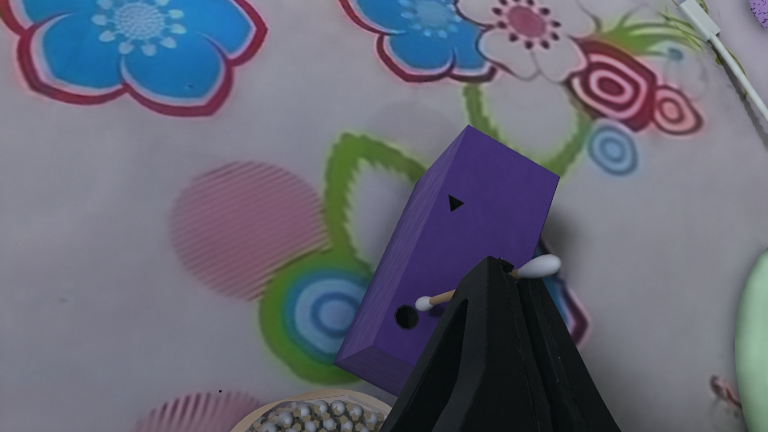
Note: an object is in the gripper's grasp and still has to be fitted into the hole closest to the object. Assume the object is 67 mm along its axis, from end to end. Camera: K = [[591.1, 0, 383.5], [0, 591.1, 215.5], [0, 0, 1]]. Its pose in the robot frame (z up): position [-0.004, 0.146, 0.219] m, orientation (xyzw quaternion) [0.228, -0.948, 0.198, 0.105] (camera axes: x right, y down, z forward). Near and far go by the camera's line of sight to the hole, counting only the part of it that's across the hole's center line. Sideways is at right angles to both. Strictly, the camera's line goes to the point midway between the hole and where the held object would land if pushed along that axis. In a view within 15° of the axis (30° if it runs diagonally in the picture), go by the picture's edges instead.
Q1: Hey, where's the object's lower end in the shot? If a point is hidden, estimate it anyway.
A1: [419, 305]

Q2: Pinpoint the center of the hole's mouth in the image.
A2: [406, 317]

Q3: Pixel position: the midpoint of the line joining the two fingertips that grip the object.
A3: [500, 283]

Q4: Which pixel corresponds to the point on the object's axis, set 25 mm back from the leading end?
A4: [457, 293]

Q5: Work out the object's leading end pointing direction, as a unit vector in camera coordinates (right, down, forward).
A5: [-0.32, 0.25, 0.91]

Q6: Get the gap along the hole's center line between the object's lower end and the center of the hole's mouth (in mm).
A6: 7.5

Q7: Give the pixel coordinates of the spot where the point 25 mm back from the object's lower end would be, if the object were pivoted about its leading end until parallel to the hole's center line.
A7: [454, 285]

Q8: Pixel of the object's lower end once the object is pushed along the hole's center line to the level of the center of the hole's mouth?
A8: [410, 310]

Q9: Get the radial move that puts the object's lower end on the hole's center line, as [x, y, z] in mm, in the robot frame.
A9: [0.2, 2.4, 0.0]

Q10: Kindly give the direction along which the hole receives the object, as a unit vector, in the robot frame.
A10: [0.00, 0.00, -1.00]

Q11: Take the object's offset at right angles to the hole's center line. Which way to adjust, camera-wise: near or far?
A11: Near.

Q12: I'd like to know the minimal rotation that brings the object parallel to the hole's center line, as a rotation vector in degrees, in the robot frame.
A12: [3, 4, 0]

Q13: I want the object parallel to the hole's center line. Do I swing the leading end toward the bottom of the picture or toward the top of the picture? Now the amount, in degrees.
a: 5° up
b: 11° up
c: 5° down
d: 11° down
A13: c
